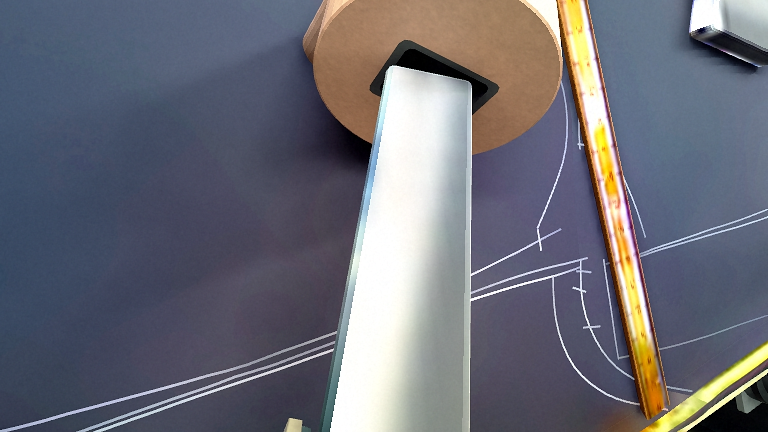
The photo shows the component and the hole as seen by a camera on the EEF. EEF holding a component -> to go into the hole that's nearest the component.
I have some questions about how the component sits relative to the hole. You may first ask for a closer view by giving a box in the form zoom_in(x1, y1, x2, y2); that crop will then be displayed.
zoom_in(150, 0, 570, 420)
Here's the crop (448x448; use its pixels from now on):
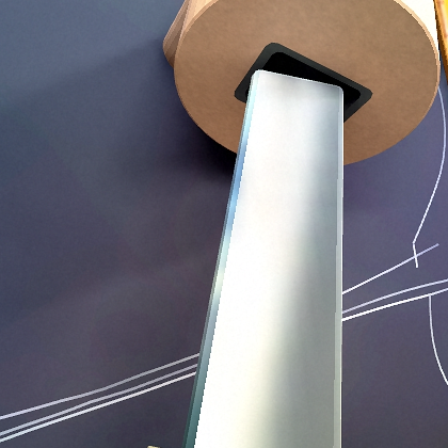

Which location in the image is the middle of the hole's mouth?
[301, 94]

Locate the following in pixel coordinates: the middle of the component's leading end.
[292, 99]

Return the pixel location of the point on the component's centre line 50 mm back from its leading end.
[284, 180]

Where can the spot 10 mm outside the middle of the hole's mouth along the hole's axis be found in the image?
[300, 111]

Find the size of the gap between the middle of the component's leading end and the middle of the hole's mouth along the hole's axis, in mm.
5 mm

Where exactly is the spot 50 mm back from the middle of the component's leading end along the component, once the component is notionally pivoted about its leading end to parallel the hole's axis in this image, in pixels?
[284, 190]

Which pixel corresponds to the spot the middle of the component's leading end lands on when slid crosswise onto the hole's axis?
[300, 103]

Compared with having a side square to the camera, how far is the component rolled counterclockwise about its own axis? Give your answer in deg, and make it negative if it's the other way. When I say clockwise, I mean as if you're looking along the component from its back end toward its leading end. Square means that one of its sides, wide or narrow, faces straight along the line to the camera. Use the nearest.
-8.4

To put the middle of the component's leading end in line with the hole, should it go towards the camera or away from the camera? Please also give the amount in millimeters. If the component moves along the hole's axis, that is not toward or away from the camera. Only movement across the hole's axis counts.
Away, 2 mm

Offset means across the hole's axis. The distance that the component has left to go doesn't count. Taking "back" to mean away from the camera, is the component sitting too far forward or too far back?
too far forward

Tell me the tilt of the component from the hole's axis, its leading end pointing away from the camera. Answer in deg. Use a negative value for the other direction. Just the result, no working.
7.7

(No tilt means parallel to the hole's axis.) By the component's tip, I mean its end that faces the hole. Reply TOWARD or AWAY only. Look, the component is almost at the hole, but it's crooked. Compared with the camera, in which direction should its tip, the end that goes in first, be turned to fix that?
TOWARD

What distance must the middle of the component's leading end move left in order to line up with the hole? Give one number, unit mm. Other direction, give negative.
-4

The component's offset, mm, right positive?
-4 mm

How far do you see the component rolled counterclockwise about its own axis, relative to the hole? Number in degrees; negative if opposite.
18.9
